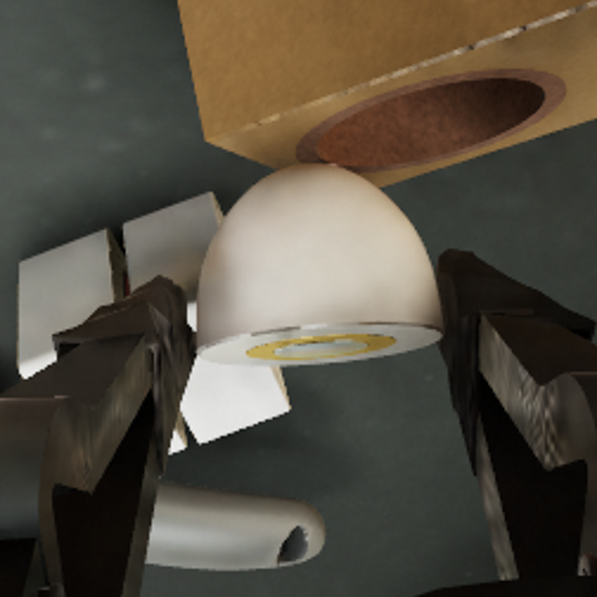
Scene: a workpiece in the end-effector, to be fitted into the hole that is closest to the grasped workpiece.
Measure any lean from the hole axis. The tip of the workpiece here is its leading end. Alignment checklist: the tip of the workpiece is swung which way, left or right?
right
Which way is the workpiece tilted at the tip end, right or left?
Right
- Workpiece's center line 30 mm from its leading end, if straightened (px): (345, 346)
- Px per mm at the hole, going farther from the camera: 1.8
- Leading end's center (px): (306, 168)
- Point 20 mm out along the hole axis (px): (458, 241)
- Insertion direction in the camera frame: [-0.21, -0.95, 0.21]
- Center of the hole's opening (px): (430, 126)
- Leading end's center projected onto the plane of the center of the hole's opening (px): (303, 152)
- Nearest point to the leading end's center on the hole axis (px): (434, 141)
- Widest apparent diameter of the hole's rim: 235 px
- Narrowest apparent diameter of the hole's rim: 68 px
